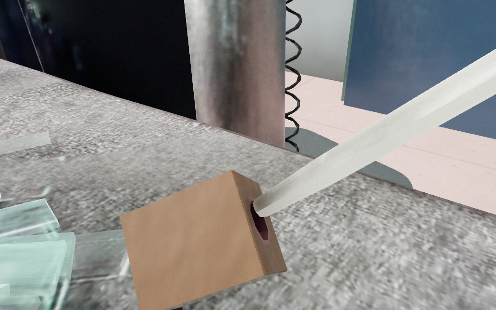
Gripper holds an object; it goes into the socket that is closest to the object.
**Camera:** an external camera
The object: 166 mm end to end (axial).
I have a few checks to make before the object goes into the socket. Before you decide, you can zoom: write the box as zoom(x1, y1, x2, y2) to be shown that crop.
zoom(180, 140, 330, 290)
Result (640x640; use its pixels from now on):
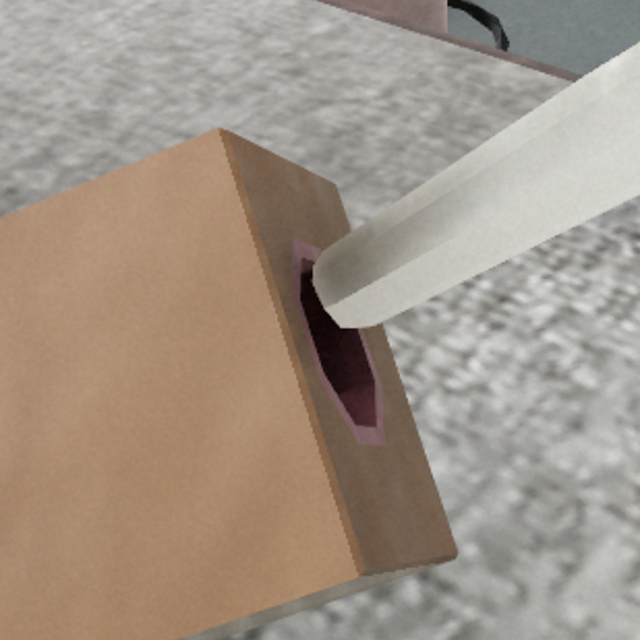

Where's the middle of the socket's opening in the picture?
(339, 342)

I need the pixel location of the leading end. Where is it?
(332, 297)

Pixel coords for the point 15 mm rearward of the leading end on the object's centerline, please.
(483, 209)

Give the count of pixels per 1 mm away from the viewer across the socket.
3.1

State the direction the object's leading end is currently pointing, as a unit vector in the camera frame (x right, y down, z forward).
[-0.80, 0.51, 0.30]

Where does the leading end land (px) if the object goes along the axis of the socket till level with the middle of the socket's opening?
(314, 304)

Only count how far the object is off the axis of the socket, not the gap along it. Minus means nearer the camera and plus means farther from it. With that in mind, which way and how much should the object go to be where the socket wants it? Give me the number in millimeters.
+3.2 mm

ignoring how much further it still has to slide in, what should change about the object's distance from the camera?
make it farther

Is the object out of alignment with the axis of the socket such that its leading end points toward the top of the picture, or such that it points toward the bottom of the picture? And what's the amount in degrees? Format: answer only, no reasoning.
9 deg down

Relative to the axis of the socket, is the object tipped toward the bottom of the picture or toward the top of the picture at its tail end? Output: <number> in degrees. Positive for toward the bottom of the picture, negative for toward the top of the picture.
-9

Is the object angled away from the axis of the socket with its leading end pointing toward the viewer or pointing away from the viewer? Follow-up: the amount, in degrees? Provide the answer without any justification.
6 deg away
